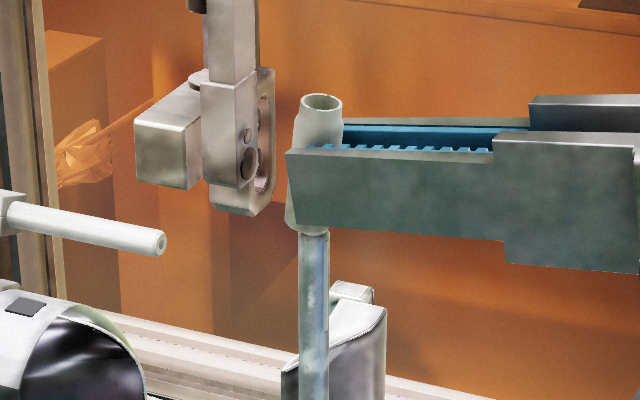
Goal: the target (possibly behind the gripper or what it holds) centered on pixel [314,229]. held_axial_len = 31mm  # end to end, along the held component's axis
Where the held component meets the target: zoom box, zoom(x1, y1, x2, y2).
zoom(170, 100, 390, 320)
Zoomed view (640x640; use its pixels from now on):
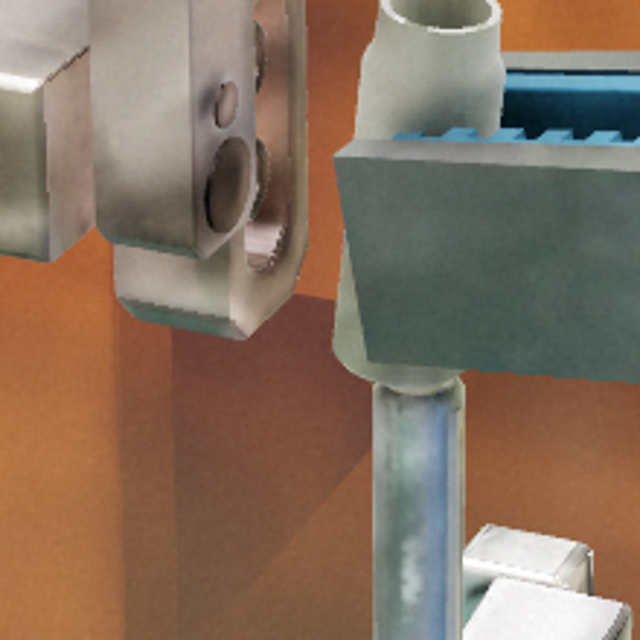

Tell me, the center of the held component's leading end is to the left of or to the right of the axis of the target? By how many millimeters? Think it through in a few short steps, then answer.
Bottom at (401, 355), target at (419, 375)
Gap along the axis ≈ 3.1 mm
Pushed straight on, it lands at (401, 390)
Its miss has a component of 18.0 px to the left
Scale that way ≈ 12.55 px/mm
Offset = 18.0 / 12.55 = 1.4 mm
Answer: left, 1.4 mm

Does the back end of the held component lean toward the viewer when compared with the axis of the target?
yes

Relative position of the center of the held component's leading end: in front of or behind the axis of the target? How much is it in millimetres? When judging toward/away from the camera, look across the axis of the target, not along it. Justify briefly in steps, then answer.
Bottom at (401, 355), target at (419, 375)
Gap along the axis ≈ 3.1 mm
Pushed straight on, it lands at (401, 390)
Its miss has a component of 14.4 px toward the viewer
Scale that way ≈ 5.74 px/mm
Offset = 14.4 / 5.74 = 2.5 mm
Answer: in front, 2.5 mm

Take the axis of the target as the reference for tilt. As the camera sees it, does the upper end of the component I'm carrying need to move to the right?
No

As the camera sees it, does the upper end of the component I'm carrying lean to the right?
Yes
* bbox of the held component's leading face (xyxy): [332, 321, 469, 390]
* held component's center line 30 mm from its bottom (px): (439, 12)
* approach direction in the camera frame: [0.00, 0.90, 0.44]
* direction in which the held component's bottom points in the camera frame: [-0.10, 0.87, 0.48]
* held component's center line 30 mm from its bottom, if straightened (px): (401, 3)
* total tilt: 6°
